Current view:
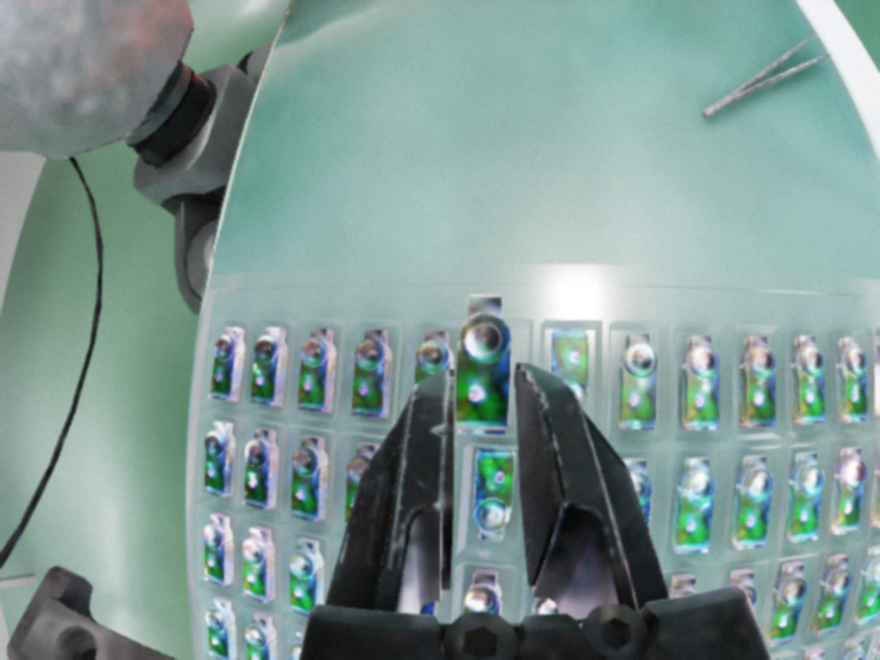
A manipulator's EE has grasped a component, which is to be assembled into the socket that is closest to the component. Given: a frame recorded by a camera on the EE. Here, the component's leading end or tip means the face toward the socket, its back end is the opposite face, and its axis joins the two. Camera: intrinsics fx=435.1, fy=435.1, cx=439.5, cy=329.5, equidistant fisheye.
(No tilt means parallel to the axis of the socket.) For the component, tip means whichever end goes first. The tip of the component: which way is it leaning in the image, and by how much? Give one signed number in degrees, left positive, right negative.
11°
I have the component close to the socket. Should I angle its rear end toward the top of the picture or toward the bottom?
Top
